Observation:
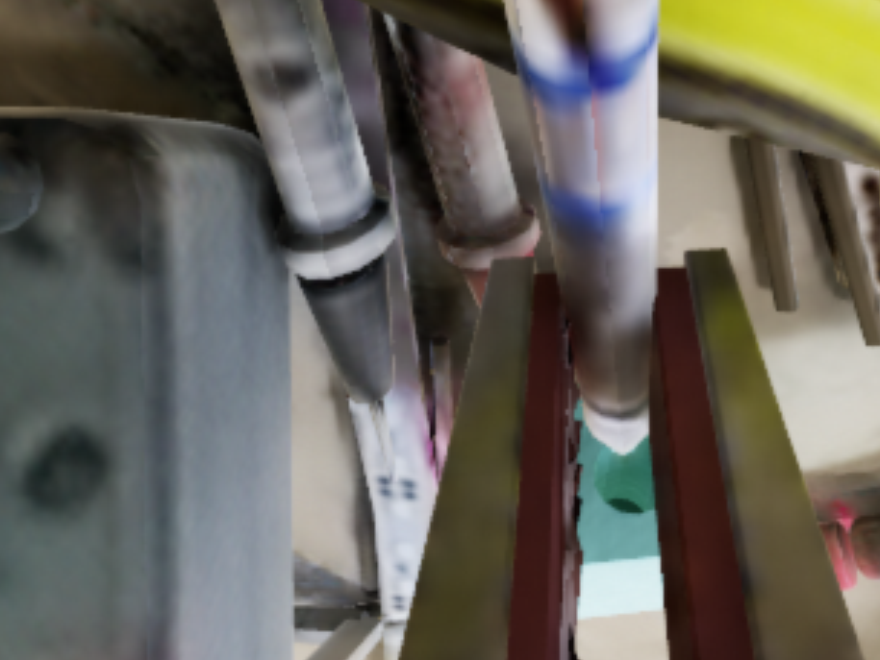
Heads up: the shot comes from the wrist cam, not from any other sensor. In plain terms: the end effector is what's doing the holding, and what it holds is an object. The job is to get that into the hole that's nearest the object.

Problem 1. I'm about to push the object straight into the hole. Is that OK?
Not yet. Tilt the object's rear end 5.6° right, pivoting on its leading end. Move the object 2.0 mm right and 0.9 mm closer to the camera. Then slide it straight in.
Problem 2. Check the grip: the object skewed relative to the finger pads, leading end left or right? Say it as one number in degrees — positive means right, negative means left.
1.5
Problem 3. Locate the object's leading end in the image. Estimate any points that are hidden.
(623, 446)
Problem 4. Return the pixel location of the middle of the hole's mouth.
(634, 473)
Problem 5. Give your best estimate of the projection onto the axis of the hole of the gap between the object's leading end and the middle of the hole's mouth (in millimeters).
5.9 mm
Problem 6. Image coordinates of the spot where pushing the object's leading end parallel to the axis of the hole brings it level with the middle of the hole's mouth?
(619, 461)
